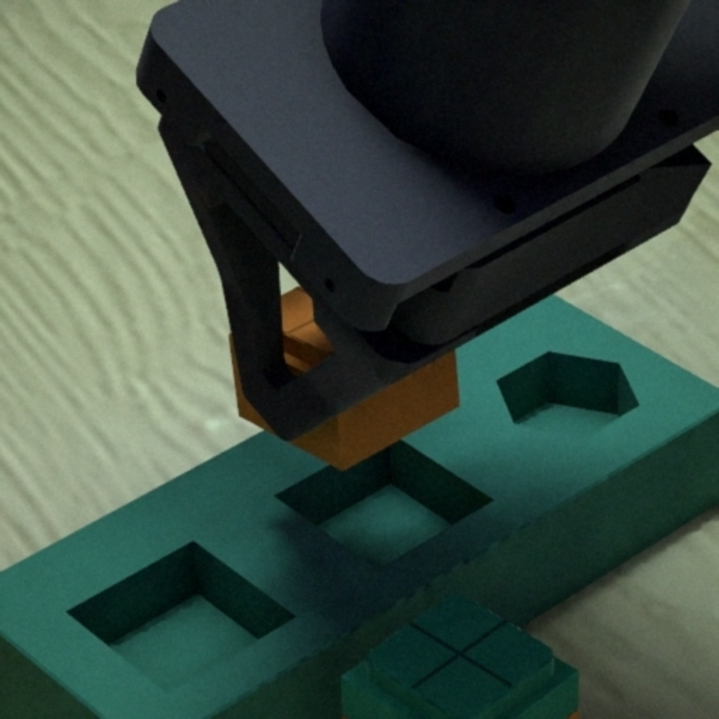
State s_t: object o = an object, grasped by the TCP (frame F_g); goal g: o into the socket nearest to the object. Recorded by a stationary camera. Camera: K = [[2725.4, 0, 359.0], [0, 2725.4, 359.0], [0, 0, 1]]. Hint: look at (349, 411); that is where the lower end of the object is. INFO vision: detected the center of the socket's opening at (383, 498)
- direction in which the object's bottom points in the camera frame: [0.09, 0.86, 0.50]
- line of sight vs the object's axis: 59 deg
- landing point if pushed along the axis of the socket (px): (353, 524)
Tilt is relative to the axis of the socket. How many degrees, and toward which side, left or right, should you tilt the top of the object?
3 degrees, right
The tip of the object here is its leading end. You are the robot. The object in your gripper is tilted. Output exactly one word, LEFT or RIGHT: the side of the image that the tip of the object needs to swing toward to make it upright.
LEFT
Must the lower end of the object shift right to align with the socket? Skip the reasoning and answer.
yes
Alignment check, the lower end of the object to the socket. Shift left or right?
right
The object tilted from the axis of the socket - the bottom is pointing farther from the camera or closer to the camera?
closer
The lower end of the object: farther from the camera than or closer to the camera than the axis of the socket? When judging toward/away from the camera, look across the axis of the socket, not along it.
closer
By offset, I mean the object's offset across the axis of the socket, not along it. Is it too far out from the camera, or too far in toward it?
Too far in toward the camera, 8.5 mm.
